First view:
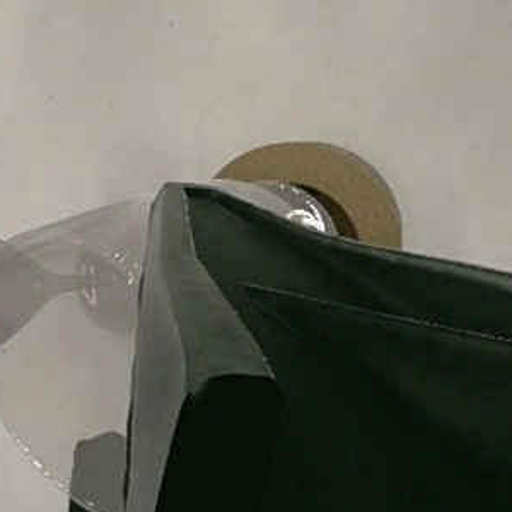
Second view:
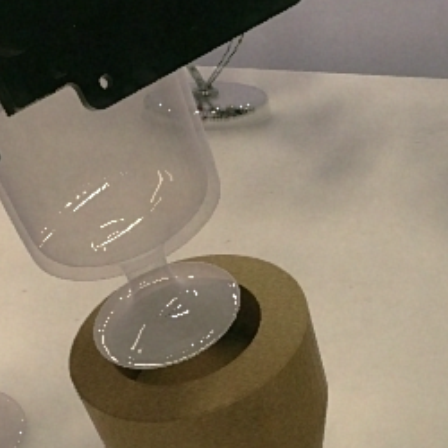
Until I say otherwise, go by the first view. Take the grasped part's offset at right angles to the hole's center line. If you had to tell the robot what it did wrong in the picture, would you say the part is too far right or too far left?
I'd say it's too far left.

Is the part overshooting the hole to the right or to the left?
left

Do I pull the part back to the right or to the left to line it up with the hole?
right

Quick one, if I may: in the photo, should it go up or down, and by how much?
Down, 2 mm

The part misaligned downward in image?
No

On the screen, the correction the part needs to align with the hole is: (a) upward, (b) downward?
(b) downward
